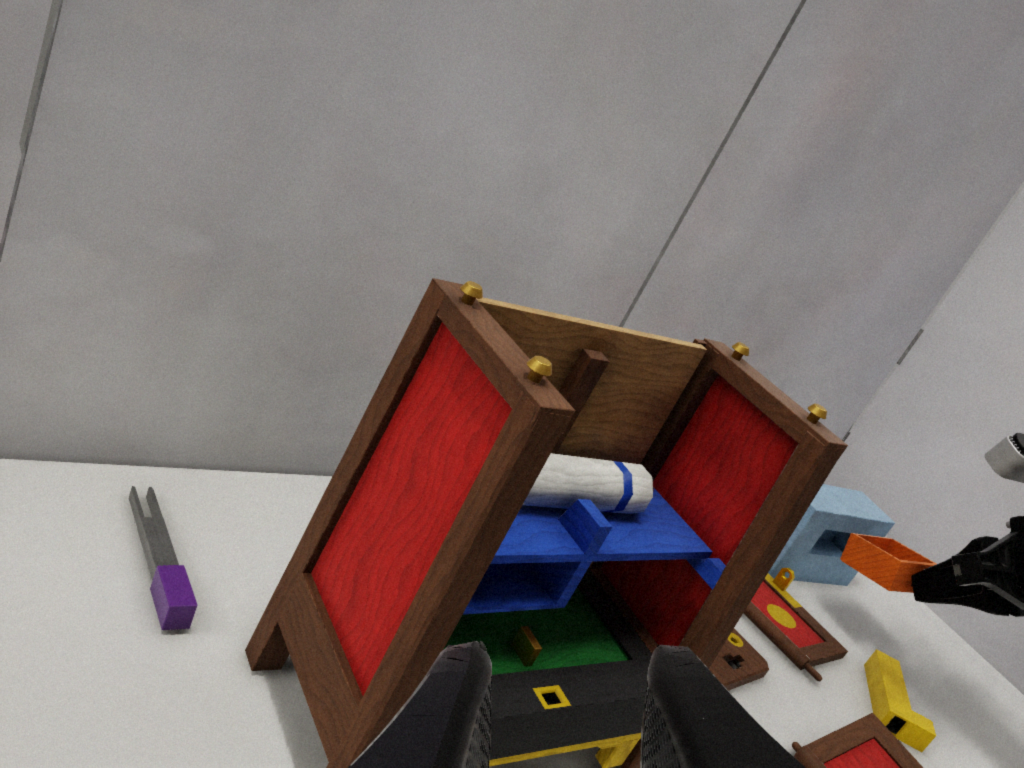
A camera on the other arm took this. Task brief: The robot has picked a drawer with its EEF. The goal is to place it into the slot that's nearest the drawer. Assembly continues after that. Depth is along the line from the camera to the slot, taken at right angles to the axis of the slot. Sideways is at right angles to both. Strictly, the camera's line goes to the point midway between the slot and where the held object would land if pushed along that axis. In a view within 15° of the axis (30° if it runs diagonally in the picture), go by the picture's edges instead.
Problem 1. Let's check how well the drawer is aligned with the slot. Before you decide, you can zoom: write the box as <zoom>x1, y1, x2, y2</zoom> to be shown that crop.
<zoom>730, 460, 910, 640</zoom>
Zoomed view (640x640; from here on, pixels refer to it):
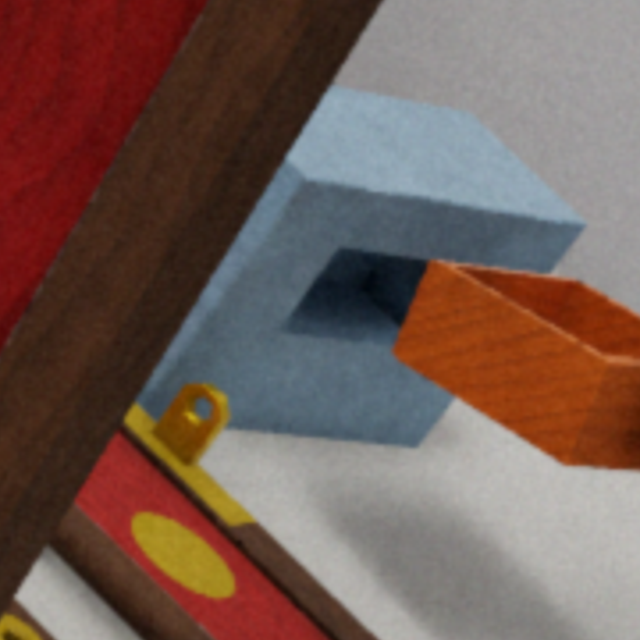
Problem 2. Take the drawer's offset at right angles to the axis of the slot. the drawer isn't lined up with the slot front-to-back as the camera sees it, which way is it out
forward, toward the camera
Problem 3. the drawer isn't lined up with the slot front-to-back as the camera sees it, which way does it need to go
back, away from the camera
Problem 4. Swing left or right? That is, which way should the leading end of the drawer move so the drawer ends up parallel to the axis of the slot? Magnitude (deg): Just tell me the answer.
Right, 13°
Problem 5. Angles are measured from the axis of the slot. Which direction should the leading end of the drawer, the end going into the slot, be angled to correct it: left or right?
right
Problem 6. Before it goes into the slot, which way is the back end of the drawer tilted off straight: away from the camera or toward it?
The back end is tilted 6° toward the camera.
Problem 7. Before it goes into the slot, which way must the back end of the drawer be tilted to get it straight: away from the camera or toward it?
The back end must be tilted 6° away from the camera.
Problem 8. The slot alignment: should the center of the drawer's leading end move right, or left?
Left
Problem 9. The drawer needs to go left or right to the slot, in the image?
Left
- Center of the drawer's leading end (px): (480, 313)
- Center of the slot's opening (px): (381, 300)
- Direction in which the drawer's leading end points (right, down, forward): [-0.45, -0.31, 0.84]
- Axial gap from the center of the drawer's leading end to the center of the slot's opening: 0.0246 m
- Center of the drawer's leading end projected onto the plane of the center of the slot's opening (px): (412, 245)
